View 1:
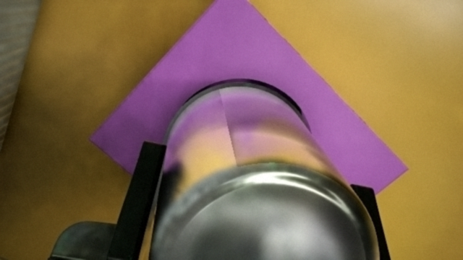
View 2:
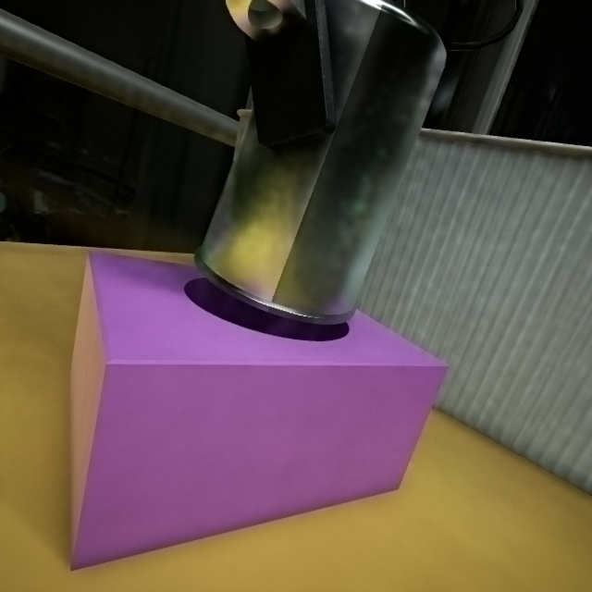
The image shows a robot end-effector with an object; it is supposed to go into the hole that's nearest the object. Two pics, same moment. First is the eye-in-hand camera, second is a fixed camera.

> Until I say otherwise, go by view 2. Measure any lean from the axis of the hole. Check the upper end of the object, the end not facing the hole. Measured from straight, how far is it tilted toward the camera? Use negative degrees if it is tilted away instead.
6.5°
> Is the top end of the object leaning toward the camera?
Yes
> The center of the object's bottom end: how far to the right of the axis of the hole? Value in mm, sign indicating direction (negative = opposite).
0.6
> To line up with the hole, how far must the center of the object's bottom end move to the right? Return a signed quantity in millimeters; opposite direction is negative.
-0.6
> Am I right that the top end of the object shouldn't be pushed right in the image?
Yes
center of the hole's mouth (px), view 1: (240, 149)
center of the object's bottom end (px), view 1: (238, 157)
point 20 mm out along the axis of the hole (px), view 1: (239, 167)
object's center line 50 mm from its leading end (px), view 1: (249, 202)
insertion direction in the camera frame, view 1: [0.03, -0.32, 0.95]
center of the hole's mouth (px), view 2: (269, 304)
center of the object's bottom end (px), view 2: (277, 280)
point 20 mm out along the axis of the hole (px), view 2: (282, 257)
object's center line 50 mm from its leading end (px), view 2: (323, 155)
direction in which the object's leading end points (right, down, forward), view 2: [-0.35, 0.87, 0.34]
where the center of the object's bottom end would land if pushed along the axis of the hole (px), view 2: (270, 304)
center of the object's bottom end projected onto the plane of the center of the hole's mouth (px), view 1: (238, 148)
